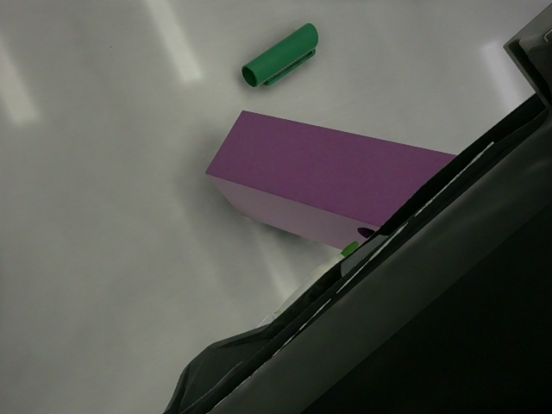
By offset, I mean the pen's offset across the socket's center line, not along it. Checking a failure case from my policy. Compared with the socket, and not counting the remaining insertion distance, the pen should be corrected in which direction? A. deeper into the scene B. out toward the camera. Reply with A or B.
A
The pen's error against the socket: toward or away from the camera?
Toward
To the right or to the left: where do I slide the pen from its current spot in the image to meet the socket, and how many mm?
To the right, 3.3 mm
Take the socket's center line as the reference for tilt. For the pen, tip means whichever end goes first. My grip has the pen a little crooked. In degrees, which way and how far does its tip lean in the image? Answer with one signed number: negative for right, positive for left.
-17°
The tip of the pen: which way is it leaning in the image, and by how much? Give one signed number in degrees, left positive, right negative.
-17°
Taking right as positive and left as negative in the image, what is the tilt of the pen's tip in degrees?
17°
